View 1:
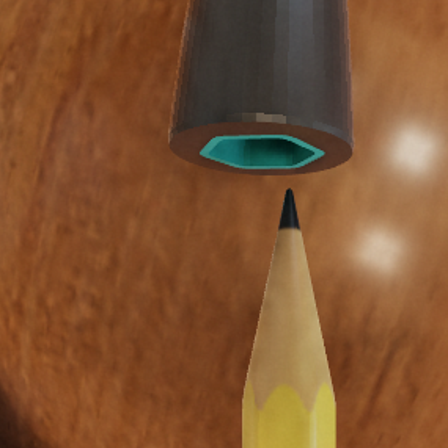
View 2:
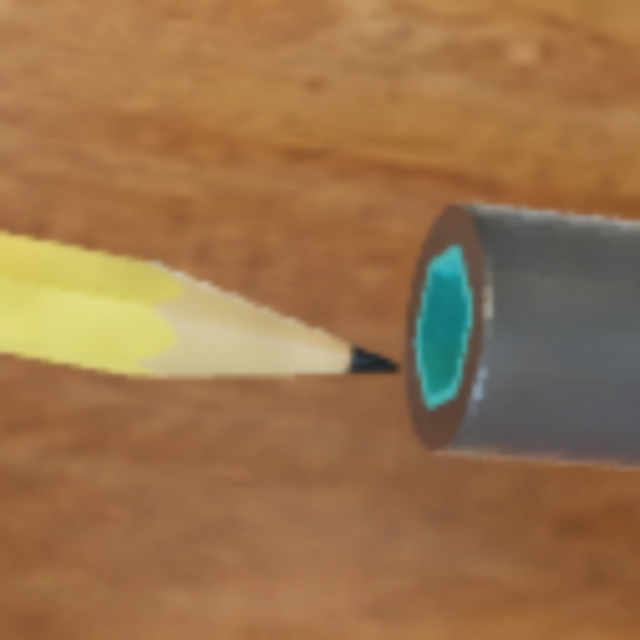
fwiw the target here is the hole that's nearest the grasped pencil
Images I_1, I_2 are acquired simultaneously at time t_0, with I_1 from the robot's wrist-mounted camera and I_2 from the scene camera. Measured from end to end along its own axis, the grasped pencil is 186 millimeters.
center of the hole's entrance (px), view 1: (260, 154)
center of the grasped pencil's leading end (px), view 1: (289, 187)
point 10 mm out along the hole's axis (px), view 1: (256, 261)
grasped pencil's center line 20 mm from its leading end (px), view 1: (288, 404)
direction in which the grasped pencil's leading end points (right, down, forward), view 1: [0.00, -0.88, 0.48]
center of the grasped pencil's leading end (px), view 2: (401, 368)
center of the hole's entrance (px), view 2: (442, 327)
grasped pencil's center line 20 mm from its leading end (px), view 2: (132, 317)
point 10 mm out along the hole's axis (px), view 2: (304, 313)
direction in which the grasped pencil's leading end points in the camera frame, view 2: [0.91, 0.18, 0.37]
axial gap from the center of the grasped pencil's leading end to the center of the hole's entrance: 2.9 mm
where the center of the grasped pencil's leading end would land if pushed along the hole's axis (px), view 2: (440, 372)
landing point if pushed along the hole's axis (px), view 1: (289, 159)
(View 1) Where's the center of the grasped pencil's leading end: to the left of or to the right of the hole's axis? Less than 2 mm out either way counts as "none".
right
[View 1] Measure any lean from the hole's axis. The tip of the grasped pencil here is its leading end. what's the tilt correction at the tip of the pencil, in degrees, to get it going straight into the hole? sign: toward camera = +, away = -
+9.9°
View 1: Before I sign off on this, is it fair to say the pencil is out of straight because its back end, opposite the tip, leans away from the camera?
No
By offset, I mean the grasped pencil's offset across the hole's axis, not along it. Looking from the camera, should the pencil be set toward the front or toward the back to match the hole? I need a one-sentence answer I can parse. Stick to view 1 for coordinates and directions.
It should be set toward the front.
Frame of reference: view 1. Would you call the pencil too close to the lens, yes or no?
No
